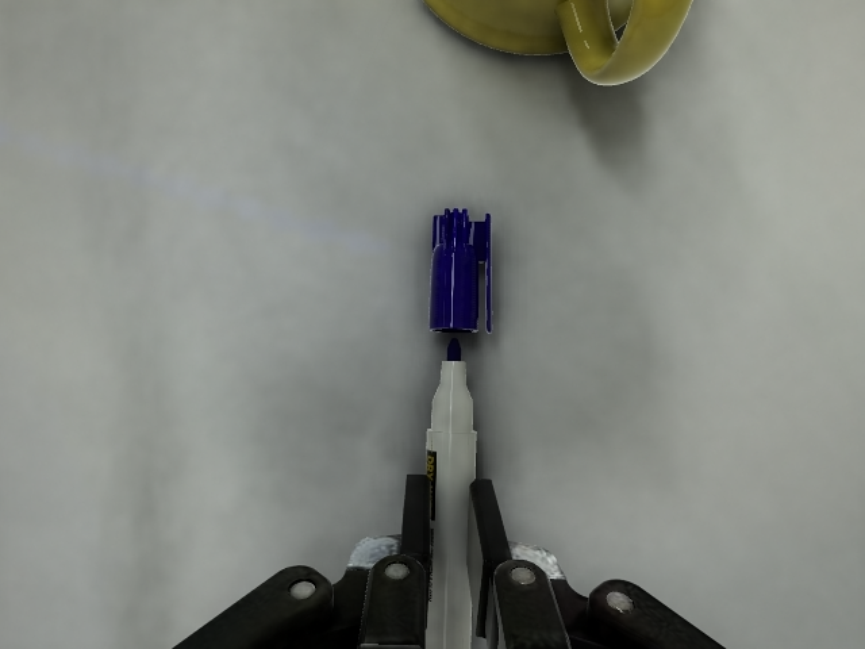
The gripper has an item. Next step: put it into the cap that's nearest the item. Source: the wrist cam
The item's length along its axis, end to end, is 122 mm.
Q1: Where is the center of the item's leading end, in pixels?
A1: (454,337)

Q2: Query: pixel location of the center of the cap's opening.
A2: (453,330)

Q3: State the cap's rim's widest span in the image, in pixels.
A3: 41 px

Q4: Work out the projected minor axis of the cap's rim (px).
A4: 4 px

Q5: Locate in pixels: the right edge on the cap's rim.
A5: (474,331)

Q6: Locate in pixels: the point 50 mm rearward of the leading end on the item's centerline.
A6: (449,503)

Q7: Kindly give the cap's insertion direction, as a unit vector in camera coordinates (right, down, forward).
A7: [0.03, -0.99, 0.11]

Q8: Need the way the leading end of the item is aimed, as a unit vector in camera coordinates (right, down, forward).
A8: [0.04, -0.99, 0.12]

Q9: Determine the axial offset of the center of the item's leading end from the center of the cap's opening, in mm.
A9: 2.3 mm

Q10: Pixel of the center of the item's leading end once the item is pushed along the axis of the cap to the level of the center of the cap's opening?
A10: (454,330)

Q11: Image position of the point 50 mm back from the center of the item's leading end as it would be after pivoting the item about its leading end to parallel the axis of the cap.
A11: (450,503)

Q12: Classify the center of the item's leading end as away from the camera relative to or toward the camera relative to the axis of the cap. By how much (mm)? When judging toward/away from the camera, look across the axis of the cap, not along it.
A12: Unclear from this view: probably between 17.0 mm toward and 2.0 mm away. I'd look again from closer, or from another side.

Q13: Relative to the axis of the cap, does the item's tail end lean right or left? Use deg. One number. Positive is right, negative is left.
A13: -0.2

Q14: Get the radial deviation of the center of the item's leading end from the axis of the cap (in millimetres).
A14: 2.3 mm
